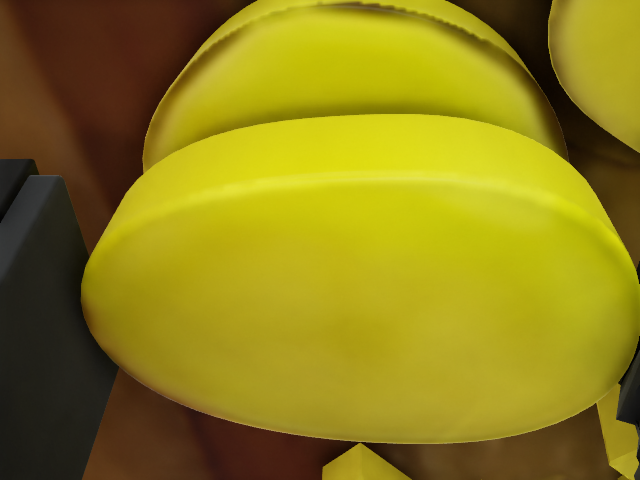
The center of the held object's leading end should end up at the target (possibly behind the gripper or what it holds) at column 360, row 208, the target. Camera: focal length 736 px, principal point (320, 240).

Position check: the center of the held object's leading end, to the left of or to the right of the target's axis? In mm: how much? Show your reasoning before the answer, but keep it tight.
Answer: Leading end at (360, 262), target at (360, 208)
Gap along the axis ≈ 16.2 mm
Pushed straight on, it lands at (362, 177)
Its miss has a component of 0.7 px right
Scale that way ≈ 7.66 px/mm
Offset = 0.7 / 7.66 = 0.1 mm
=> 0.1 mm right
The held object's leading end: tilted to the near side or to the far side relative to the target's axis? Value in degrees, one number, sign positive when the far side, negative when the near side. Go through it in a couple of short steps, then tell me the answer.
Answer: Leading end at (360, 262)
10 mm back along its center line: (360, 333)
If it were straight, that would be at (360, 329)
The difference has a component of 5.0 px to the far side
At about 6.6 px/mm, that's 5.0 / 6.6 = 0.8 mm
Its rear end leans asin(0.8 / 10) = 5° that way, so its leading end points to the near side
=> -5
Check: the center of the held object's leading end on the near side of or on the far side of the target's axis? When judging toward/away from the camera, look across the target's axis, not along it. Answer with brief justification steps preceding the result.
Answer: Leading end at (360, 262), target at (360, 208)
Gap along the axis ≈ 16.2 mm
Pushed straight on, it lands at (362, 177)
Its miss has a component of 31.8 px to the near side
Scale that way ≈ 6.09 px/mm
Offset = 31.8 / 6.09 = 5.2 mm
=> Near side
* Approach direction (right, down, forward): [0.05, -0.66, 0.75]
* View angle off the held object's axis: 47 degrees
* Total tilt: 4 degrees
